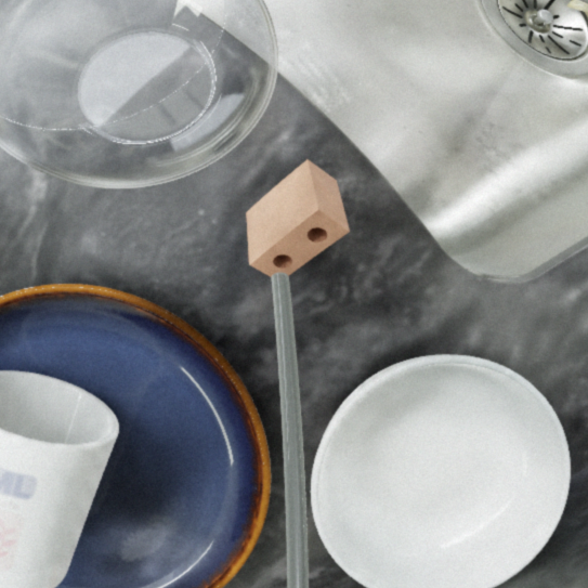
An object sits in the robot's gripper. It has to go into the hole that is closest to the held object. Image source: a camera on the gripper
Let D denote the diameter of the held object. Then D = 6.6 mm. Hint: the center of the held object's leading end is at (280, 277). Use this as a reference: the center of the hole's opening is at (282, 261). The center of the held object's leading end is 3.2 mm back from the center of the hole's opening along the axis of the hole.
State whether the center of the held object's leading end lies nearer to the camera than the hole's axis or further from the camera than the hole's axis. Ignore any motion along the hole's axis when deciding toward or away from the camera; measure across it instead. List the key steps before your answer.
Leading end at (280, 277), hole at (282, 261)
Gap along the axis ≈ 3.2 mm
Pushed straight in, it lands at (279, 272)
Its miss has a component of 10.8 px further from the camera
Scale that way ≈ 1.82 px/mm
Offset = 10.8 / 1.82 = 5.9 mm
Answer: Further

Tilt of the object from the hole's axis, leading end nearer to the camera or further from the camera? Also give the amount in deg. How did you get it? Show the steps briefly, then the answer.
If it were straight, the object would be seen about 43° from end-on
It's seen about 49° from end-on
Its tail end leans 49 - 43 = 6° further from the camera, so its leading end points nearer to the camera
Answer: 6° nearer

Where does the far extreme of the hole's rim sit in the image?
(283, 268)

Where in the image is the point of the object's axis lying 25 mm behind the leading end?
(284, 327)

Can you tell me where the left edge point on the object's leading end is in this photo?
(271, 278)

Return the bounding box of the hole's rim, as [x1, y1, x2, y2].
[272, 254, 292, 268]

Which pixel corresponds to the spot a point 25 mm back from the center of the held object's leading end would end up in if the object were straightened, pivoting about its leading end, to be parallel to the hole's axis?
(284, 323)
